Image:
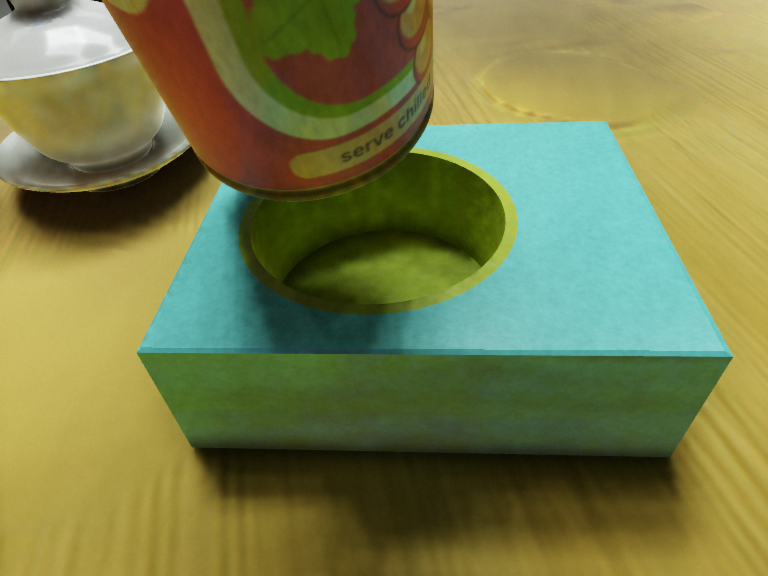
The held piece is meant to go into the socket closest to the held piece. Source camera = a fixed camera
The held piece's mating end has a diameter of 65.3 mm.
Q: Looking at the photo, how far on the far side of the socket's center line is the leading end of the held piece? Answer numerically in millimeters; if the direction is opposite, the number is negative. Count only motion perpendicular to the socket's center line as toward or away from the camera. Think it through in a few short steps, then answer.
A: Leading end at (310, 103), socket at (377, 214)
Gap along the axis ≈ 25.3 mm
Pushed straight in, it lands at (323, 185)
Its miss has a component of 35.3 px farther from the camera
Scale that way ≈ 1.96 px/mm
Offset = 35.3 / 1.96 = 18.0 mm
Final answer: 18.0
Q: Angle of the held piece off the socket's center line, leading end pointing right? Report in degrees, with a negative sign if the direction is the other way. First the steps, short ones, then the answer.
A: Leading end at (310, 103)
20 mm back along its center line: (291, 37)
If it were straight, that would be at (298, 22)
The difference has a component of 7.0 px left
At about 4.27 px/mm, that's 7.0 / 4.27 = 1.6 mm
Its back end leans asin(1.6 / 20) = 5° that way, so its leading end points right
Final answer: 5
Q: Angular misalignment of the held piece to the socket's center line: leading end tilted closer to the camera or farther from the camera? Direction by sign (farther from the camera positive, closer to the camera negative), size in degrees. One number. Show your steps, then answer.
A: If it were straight, the held piece would be seen about 66° from end-on
It's seen about 48° from end-on
Its back end leans 66 - 48 = 18° closer to the camera, so its leading end points farther from the camera
Final answer: 18
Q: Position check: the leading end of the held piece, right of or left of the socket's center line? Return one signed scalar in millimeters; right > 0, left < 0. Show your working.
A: Leading end at (310, 103), socket at (377, 214)
Gap along the axis ≈ 25.3 mm
Pushed straight in, it lands at (323, 185)
Its miss has a component of 49.9 px left
Scale that way ≈ 3.5 px/mm
Offset = 49.9 / 3.5 = 14.3 mm
Final answer: -14.3
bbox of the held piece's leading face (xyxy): [190, 21, 433, 203]
